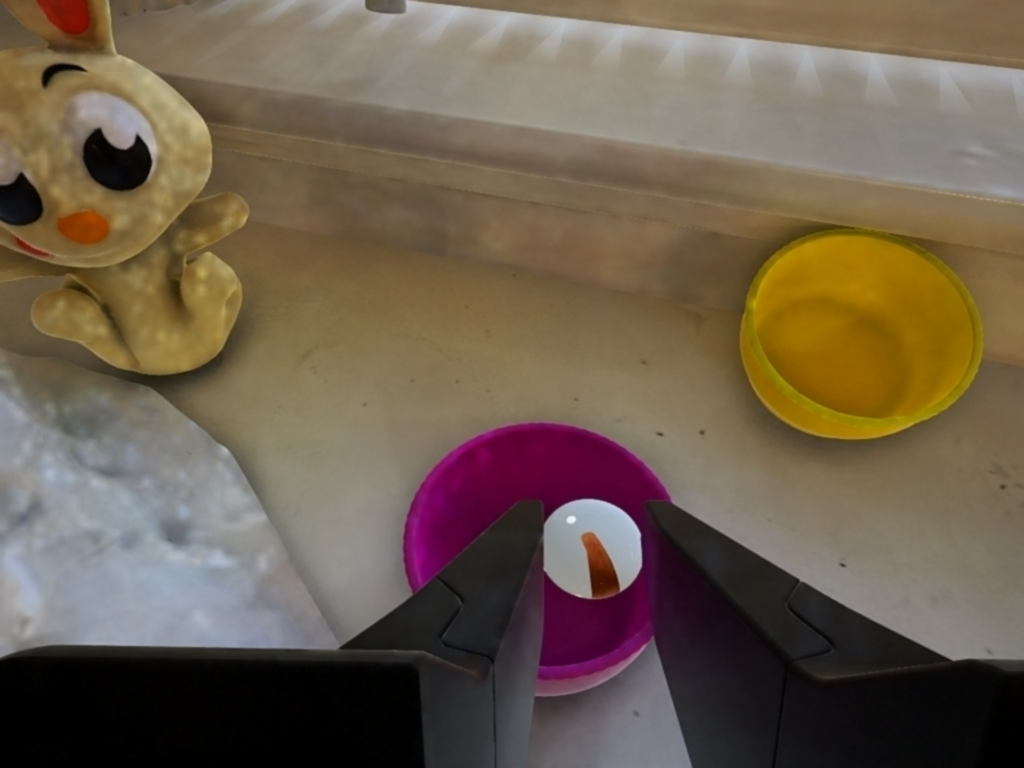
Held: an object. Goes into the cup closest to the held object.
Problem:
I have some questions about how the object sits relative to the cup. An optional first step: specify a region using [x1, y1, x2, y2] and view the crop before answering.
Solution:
[350, 188, 930, 768]
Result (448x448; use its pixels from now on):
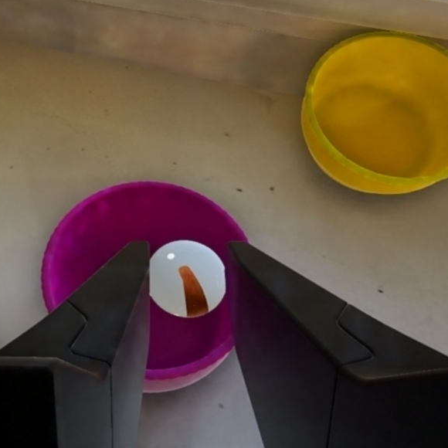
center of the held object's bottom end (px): (185, 283)
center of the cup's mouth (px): (149, 265)
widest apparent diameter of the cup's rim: 203 px
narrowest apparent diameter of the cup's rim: 182 px
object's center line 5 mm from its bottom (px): (186, 272)
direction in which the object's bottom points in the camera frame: [0.03, 0.66, 0.75]
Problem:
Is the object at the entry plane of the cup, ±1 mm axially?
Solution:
no
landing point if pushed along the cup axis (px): (178, 315)
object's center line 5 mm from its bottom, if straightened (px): (187, 272)
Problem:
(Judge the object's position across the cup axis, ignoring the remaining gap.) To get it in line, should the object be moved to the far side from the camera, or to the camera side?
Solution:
To the far side from the camera, 13 mm.
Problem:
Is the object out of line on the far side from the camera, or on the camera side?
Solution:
On the camera side, 13 mm.
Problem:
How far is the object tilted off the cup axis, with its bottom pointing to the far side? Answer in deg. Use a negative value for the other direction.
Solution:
0
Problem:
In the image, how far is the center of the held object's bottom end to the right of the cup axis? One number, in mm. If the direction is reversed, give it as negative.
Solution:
9
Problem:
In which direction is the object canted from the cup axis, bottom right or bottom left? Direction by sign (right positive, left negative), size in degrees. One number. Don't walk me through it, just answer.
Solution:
2
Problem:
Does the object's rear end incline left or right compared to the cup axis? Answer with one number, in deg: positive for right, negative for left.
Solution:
-2
